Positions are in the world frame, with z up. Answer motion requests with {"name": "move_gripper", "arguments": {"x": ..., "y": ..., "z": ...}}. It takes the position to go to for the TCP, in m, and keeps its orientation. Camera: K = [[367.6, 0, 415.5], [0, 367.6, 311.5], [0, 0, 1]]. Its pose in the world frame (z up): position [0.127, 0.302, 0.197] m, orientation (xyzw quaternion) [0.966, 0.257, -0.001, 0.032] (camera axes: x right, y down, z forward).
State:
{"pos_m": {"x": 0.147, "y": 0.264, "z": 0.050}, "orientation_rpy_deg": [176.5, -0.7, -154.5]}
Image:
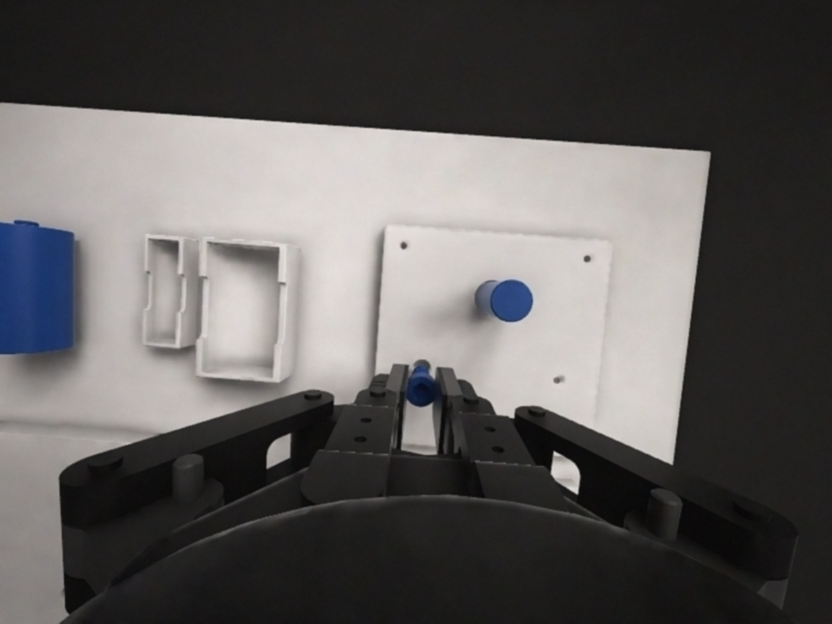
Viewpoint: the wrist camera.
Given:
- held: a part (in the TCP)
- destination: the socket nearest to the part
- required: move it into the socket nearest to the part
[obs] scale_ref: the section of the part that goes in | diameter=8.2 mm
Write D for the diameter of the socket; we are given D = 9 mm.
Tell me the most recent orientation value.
[176.5, -0.7, -154.5]
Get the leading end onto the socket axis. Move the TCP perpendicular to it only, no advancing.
{"name": "move_gripper", "arguments": {"x": 0.147, "y": 0.266, "z": 0.050}}
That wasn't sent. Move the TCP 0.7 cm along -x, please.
{"name": "move_gripper", "arguments": {"x": 0.140, "y": 0.264, "z": 0.050}}
